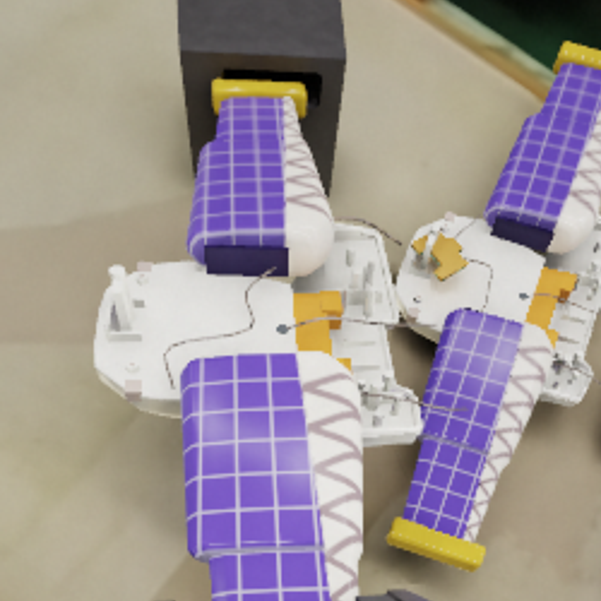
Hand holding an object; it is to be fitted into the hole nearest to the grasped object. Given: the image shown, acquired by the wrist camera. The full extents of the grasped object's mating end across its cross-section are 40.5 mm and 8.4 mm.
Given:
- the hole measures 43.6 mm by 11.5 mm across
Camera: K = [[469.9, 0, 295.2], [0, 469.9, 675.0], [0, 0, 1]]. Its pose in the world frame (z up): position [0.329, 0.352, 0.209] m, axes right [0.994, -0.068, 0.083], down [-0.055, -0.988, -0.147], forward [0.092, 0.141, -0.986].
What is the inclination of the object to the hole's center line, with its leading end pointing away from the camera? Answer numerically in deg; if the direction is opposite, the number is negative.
13
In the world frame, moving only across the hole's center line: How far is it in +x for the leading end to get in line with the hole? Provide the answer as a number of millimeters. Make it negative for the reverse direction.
6
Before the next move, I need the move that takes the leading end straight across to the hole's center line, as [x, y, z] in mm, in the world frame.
[5.8, 0.0, 0.6]
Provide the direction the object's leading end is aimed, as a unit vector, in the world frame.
[0.03, 0.97, -0.23]
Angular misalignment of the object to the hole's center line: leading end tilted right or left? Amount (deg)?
0°
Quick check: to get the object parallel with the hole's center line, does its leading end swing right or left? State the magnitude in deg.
0°
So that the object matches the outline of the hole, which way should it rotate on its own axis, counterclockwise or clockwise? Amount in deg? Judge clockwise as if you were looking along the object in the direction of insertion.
Clockwise, 1°
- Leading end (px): (259, 93)
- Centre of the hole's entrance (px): (272, 89)
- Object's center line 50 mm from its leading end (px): (263, 152)
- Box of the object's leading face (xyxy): [212, 77, 305, 109]
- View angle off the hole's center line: 31°
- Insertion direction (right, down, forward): [-0.07, -0.99, 0.14]
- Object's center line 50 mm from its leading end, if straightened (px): (266, 189)
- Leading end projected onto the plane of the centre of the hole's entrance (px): (259, 90)
